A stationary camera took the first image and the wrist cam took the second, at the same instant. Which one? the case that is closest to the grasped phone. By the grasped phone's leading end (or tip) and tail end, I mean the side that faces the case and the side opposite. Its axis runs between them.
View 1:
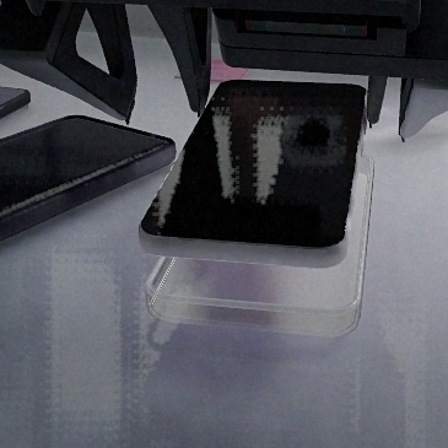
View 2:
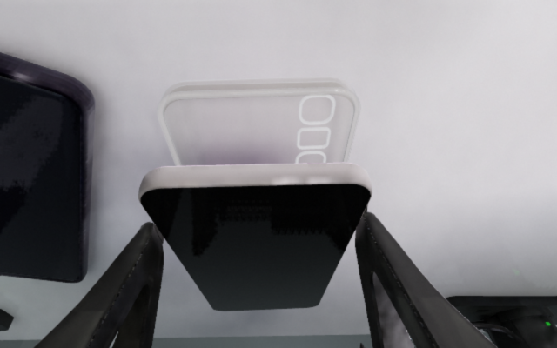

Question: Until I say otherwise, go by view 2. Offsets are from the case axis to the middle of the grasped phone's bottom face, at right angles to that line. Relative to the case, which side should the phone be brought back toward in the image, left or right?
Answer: Right
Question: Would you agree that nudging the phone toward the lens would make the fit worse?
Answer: No
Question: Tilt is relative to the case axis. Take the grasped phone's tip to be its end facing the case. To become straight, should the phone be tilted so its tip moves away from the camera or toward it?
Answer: It should be tilted so its tip moves away from the camera.
